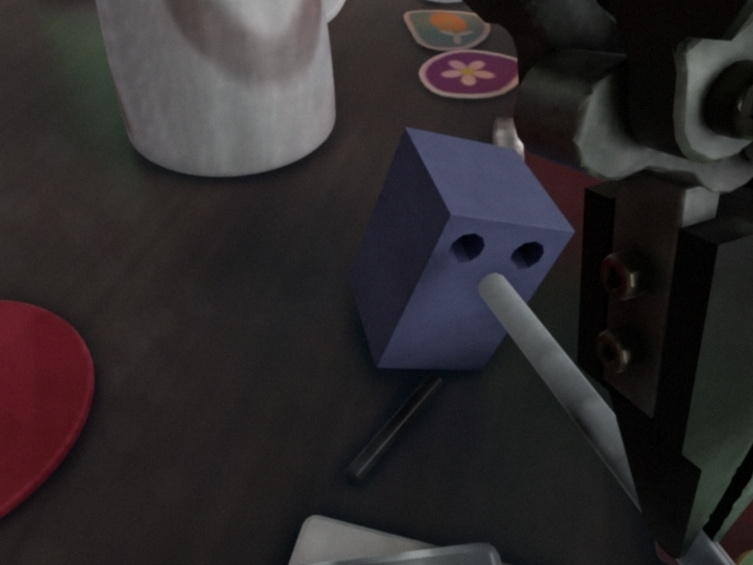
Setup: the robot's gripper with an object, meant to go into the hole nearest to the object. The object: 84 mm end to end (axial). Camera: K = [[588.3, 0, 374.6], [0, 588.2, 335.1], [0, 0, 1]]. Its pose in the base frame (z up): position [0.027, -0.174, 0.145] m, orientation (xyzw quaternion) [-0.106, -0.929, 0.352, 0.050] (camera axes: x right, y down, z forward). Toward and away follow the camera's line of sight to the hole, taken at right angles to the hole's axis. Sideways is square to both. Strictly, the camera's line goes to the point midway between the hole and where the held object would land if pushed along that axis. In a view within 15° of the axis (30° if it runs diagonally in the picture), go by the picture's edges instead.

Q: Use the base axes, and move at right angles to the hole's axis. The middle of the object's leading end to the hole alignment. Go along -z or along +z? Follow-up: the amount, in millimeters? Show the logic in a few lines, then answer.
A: Move right ≈ -1.0 mm, along [-0.88, 0.00, 0.47]
Move to the far side ≈ 1.3 mm, along [-0.47, 0.00, -0.88]
z: -1.0 × 0.47 + 1.3 × -0.88 = -1.6 mm
Final answer: -z, 1.6 mm
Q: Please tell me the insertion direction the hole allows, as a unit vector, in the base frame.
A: [0.00, -1.00, 0.00]
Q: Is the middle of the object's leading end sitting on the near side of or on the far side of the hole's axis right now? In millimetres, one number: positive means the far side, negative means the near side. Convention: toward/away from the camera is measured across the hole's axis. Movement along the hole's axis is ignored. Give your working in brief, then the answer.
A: Leading end at (489, 282), hole at (466, 248)
Gap along the axis ≈ 14.3 mm
Pushed straight in, it lands at (468, 243)
Its miss has a component of 3.9 px to the near side
Scale that way ≈ 2.88 px/mm
Offset = 3.9 / 2.88 = 1.4 mm
Final answer: -1.4
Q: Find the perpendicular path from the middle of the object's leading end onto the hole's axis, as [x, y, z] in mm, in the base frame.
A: [0.2, 0.0, -1.6]
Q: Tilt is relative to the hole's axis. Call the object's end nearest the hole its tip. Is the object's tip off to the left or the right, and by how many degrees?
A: The left, 8°
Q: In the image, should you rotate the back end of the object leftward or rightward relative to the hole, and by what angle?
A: Leftward, 8°
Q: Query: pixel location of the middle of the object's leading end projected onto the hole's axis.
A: (487, 288)
